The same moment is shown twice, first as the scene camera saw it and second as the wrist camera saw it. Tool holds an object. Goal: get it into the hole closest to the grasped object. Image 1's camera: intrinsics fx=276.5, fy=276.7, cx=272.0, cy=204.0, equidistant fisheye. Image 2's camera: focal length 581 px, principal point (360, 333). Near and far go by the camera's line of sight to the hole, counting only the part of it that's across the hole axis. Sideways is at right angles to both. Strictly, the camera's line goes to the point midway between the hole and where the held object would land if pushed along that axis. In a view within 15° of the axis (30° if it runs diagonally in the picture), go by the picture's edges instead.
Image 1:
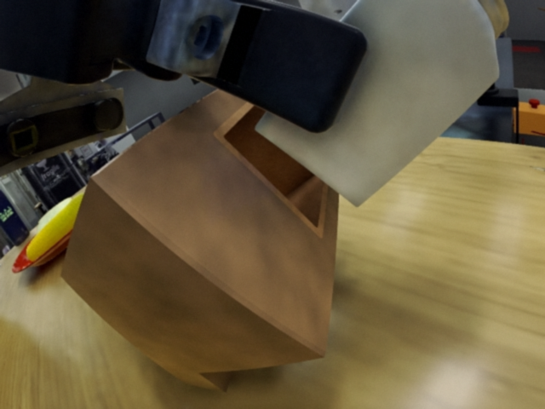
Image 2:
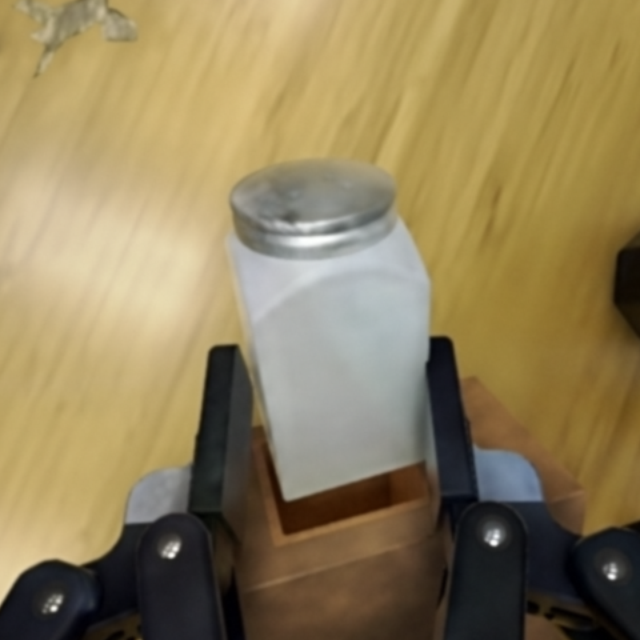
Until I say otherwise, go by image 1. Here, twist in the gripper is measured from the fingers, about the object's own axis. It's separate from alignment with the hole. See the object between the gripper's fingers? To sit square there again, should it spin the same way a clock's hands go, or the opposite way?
It should spin the same way as a clock's hands, by 17°.
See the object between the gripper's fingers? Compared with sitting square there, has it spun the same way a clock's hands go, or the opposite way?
It has spun the opposite way to a clock's hands, by 17°.
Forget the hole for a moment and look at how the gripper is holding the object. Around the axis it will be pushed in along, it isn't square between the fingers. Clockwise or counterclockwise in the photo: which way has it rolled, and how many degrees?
counterclockwise, 17 degrees
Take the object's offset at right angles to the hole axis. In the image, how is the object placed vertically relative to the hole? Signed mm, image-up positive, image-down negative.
-2.5 mm
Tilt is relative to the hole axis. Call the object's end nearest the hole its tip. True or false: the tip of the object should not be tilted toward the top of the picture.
False
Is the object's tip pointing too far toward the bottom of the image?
Yes
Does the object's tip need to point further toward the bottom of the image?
No
